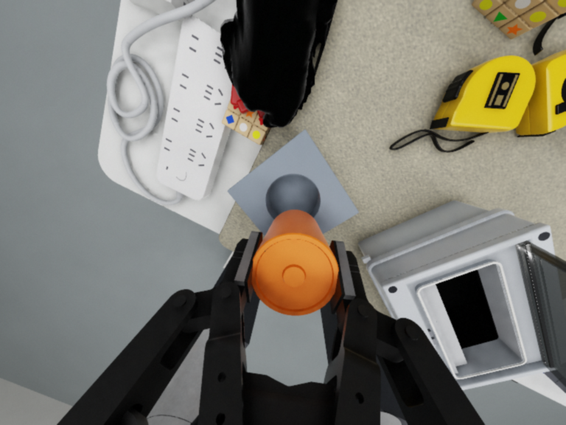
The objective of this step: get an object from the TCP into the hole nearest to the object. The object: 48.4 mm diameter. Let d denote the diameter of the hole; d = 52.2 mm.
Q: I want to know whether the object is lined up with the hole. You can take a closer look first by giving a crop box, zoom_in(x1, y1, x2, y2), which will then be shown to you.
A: zoom_in(130, 110, 380, 360)
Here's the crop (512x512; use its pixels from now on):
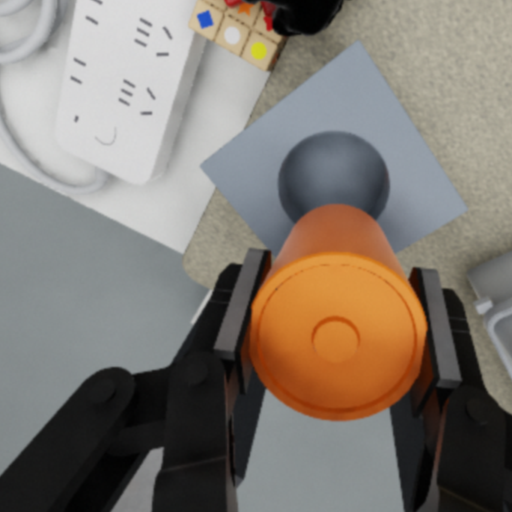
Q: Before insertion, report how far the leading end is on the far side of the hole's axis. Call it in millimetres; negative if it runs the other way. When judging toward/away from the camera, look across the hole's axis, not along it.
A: 30.1
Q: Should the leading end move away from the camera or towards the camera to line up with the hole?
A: towards
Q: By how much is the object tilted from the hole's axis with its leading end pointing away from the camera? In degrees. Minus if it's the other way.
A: 10
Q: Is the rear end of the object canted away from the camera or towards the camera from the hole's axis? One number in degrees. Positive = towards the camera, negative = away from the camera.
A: 10
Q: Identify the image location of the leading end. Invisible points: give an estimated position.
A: (336, 254)
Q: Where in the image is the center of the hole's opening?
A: (332, 187)
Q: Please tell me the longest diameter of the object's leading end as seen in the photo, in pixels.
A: 102 px
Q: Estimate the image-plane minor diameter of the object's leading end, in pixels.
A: 98 px
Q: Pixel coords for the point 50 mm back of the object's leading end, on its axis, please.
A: (336, 295)
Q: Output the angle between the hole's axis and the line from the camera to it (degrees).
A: 16°
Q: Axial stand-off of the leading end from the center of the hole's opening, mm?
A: Hard to tell from this far: roughly 0 to 17 mm. A closer look would help.
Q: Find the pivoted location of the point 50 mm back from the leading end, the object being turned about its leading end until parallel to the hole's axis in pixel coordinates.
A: (334, 317)
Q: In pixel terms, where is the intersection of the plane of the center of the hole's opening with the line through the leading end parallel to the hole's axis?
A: (336, 246)
